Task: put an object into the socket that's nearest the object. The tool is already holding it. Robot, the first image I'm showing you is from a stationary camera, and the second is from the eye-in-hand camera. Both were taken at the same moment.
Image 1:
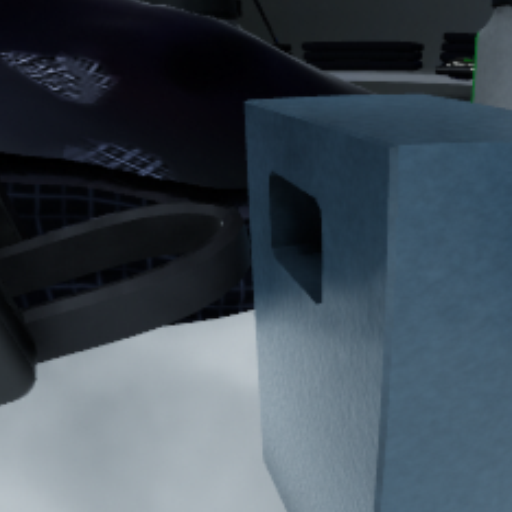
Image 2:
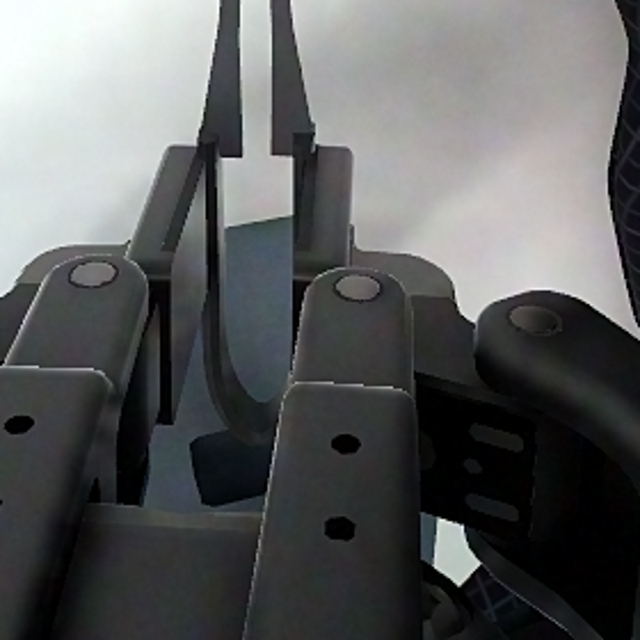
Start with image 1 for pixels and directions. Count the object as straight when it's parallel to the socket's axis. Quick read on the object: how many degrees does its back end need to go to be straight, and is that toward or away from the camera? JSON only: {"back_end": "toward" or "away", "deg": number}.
{"back_end": "toward", "deg": 4}

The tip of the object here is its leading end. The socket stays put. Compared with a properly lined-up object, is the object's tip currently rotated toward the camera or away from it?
The tip is rotated 4° toward the camera.

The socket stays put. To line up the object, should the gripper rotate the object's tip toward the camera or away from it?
Rotate the tip 4° away from the camera.

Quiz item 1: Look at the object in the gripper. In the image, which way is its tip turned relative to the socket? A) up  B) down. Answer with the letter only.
A

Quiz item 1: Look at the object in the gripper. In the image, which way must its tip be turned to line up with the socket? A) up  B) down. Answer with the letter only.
B

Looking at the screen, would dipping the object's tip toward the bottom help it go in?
Yes
